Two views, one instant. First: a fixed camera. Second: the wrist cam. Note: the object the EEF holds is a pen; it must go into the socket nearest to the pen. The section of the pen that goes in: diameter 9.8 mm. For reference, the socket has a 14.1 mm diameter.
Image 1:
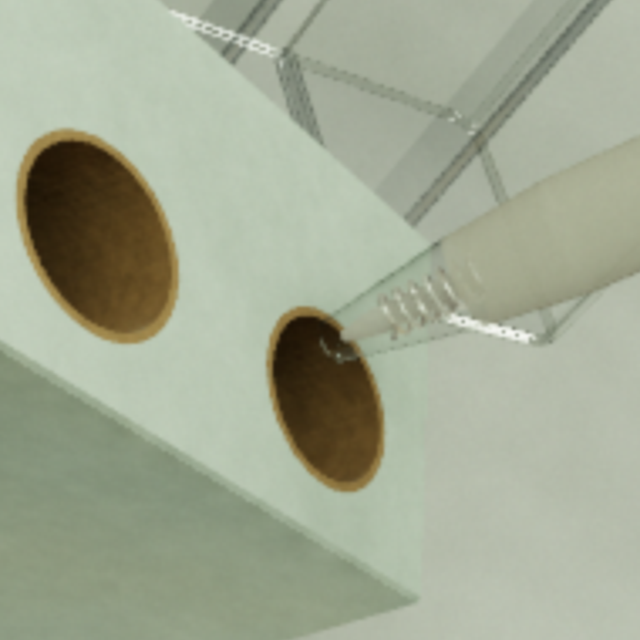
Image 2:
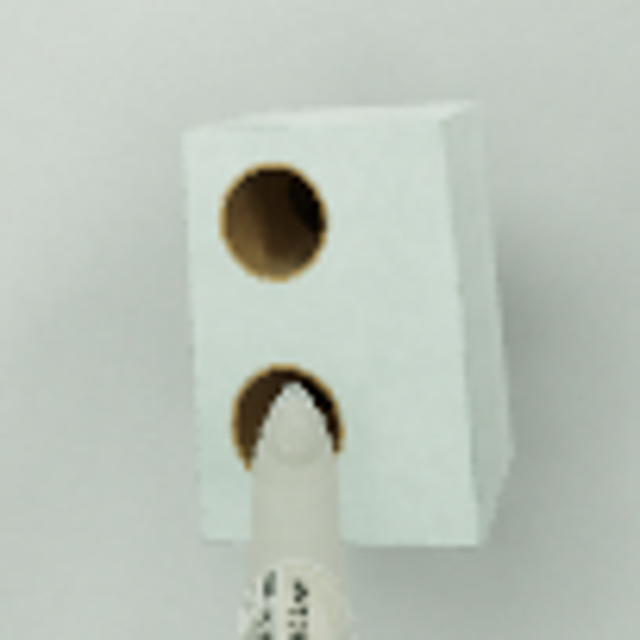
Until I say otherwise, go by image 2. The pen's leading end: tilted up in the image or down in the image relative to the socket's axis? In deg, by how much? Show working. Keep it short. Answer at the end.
Leading end at (294, 398)
50 mm back along its center line: (296, 586)
If it were straight, that would be at (183, 517)
The difference has a component of 64.4 px down in the image
At about 11.14 px/mm, that's 64.4 / 11.14 = 5.8 mm
Its rear end leans asin(5.8 / 50) = 7° that way, so its leading end points up in the image
So: up, 7°
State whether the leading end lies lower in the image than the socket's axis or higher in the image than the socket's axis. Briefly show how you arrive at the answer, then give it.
Leading end at (294, 398), socket at (286, 427)
Gap along the axis ≈ 2.8 mm
Pushed straight in, it lands at (299, 393)
Its miss has a component of 34.8 px up in the image
Scale that way ≈ 8.14 px/mm
Offset = 34.8 / 8.14 = 4.3 mm
So: higher
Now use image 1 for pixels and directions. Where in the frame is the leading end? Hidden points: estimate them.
(327, 343)
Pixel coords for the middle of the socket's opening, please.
(328, 398)
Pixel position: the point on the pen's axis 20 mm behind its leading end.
(554, 241)
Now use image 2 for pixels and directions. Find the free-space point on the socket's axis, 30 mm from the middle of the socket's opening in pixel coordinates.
(226, 494)
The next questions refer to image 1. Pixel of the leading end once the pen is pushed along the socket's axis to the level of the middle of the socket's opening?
(298, 354)
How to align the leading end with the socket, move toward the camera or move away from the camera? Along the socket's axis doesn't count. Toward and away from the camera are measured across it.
away
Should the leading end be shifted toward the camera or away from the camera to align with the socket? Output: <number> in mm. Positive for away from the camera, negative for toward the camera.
2.0
